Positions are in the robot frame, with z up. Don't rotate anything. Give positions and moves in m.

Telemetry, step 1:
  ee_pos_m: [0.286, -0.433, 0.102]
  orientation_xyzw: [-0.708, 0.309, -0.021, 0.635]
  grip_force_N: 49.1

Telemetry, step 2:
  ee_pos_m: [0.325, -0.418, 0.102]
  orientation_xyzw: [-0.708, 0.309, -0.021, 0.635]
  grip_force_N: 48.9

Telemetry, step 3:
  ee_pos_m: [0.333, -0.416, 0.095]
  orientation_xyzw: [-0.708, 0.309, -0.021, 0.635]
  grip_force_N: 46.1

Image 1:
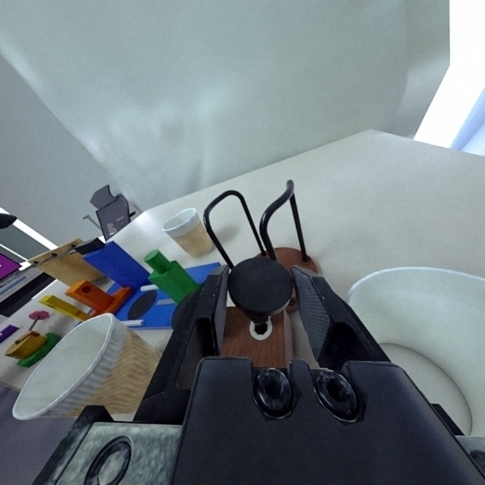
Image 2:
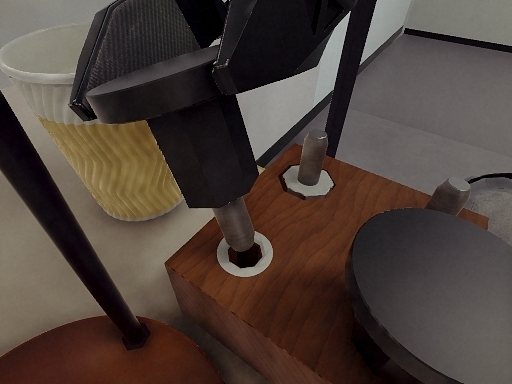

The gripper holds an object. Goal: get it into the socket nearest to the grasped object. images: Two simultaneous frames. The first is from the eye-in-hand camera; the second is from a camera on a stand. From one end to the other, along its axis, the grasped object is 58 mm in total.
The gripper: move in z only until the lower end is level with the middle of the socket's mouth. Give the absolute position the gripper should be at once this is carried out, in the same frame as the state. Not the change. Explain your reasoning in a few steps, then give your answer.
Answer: Now at [0.333, -0.416, 0.095]
Move by [0.000, 0.000, -0.007]
x: 0.333 + 0.000 = 0.333
y: -0.416 + 0.000 = -0.416
z: 0.095 - 0.007 = 0.088
Answer: [0.333, -0.416, 0.088]
